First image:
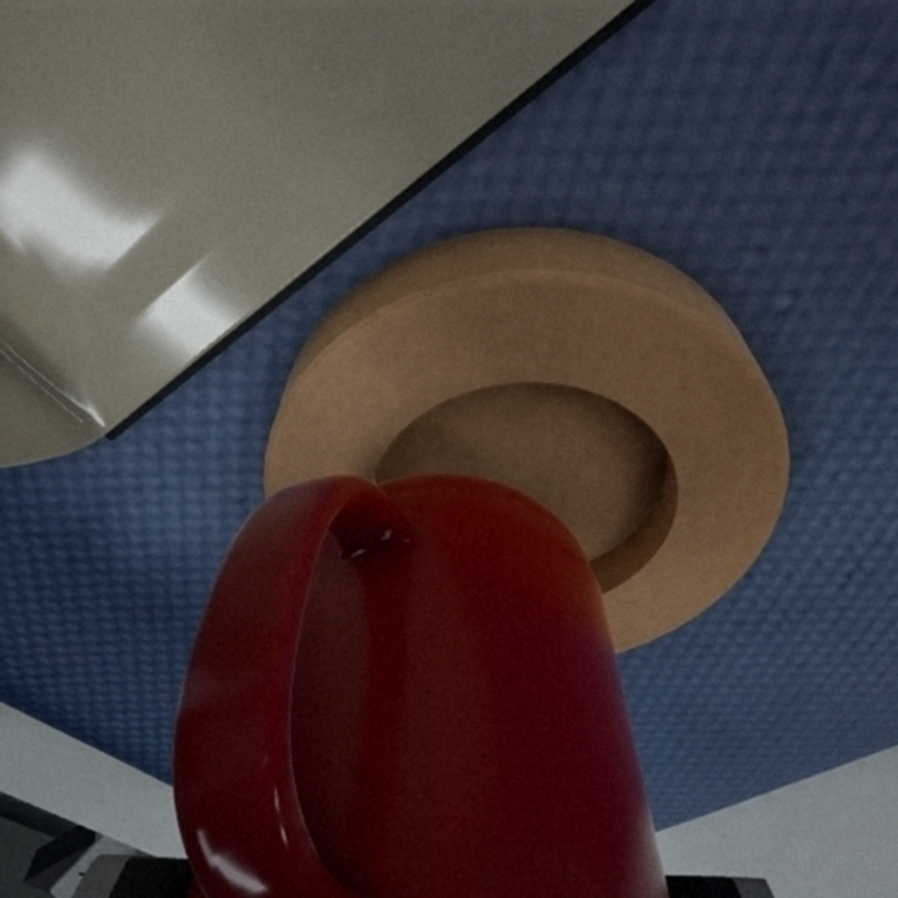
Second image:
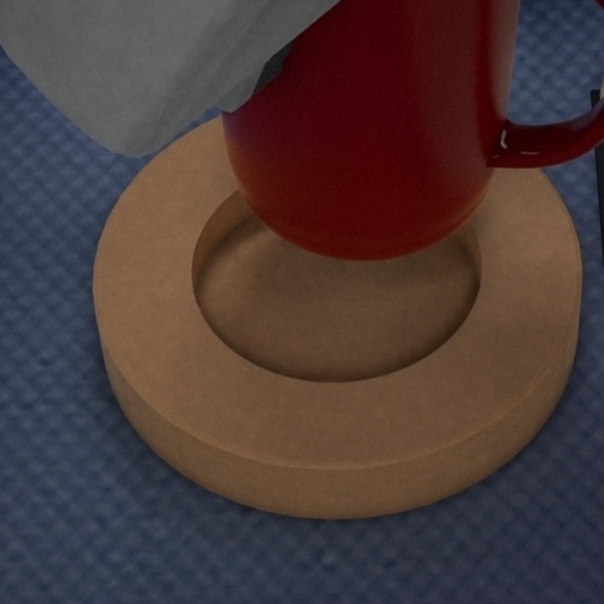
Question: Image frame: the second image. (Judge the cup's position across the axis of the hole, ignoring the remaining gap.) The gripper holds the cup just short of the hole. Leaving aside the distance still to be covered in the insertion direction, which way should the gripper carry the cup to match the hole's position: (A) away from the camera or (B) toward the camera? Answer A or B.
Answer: B
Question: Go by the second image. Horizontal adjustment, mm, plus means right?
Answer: -7.5 mm
